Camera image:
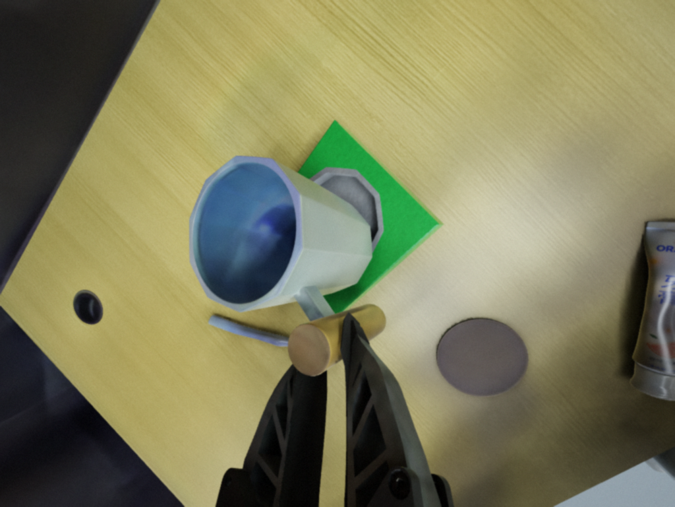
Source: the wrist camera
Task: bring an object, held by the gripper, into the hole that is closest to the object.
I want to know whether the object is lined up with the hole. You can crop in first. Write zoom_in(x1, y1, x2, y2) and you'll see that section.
zoom_in(200, 70, 480, 350)
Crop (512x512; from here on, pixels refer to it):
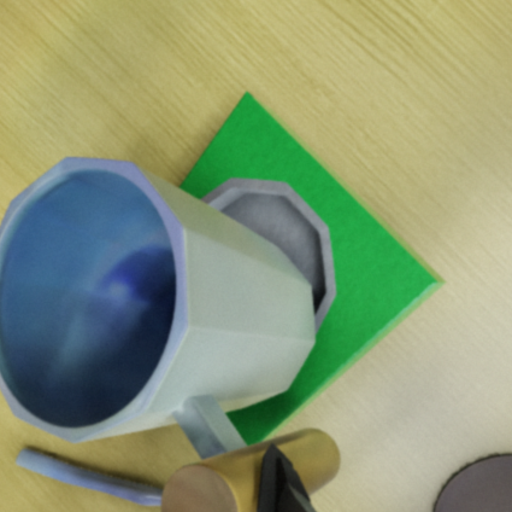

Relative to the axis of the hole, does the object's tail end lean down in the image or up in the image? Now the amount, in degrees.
Up, 9°

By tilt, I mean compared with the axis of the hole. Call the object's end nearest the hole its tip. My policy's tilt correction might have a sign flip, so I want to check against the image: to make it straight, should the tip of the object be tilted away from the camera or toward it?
The tip should be tilted toward the camera.

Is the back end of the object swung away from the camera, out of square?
No
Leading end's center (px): (237, 323)
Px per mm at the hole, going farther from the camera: 1.8
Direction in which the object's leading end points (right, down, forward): [0.44, 0.05, 0.89]
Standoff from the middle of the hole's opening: 8.7 mm
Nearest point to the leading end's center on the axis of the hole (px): (234, 276)
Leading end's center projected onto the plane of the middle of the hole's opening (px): (246, 321)
